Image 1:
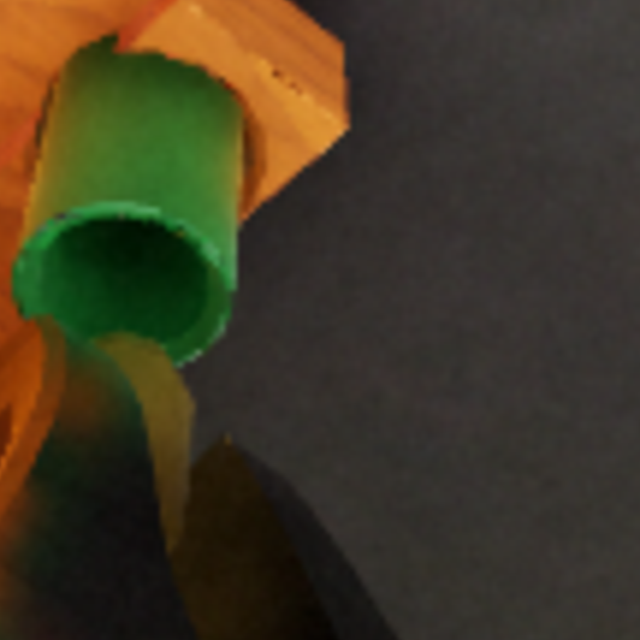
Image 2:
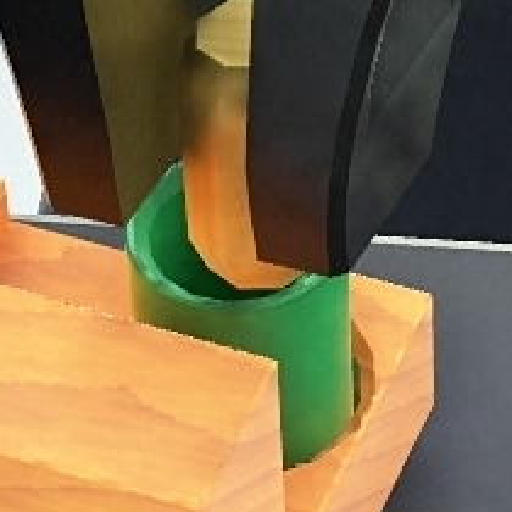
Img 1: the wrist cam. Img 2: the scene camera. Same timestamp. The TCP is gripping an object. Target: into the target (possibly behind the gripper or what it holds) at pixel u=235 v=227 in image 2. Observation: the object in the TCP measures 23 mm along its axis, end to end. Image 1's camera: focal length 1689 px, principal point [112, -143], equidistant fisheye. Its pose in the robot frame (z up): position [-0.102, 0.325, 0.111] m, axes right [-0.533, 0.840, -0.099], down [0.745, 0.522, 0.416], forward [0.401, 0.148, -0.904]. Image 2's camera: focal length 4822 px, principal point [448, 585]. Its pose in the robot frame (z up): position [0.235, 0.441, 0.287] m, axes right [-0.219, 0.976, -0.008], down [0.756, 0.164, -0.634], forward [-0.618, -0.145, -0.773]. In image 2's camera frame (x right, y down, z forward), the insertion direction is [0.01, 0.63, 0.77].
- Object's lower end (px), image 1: [122, 371]
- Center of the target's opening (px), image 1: [121, 294]
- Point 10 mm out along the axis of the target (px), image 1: [108, 377]
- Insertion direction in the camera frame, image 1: [0.10, -0.42, 0.90]
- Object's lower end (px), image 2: [261, 255]
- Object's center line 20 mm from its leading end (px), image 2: [249, 62]
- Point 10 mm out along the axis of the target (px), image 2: [229, 139]
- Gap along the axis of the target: 3 mm
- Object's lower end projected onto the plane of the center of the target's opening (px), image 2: [263, 277]
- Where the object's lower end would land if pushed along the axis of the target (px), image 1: [125, 350]
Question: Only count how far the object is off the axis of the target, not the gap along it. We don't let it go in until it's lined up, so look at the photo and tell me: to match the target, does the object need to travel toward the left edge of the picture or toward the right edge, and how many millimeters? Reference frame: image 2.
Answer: Toward the left edge, 2 mm
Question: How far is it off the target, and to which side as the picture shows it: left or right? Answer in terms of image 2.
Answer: 2 mm to the right
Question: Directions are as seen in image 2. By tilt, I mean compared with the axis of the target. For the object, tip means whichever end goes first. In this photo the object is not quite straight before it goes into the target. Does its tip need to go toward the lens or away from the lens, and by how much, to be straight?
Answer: Away from the lens, 4°
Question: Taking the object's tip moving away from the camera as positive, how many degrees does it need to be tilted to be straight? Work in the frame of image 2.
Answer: 4°
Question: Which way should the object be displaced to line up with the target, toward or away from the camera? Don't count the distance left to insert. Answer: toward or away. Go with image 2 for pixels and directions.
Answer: away
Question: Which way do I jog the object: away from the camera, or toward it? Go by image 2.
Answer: away
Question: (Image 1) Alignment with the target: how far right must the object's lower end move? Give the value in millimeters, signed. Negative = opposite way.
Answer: -1
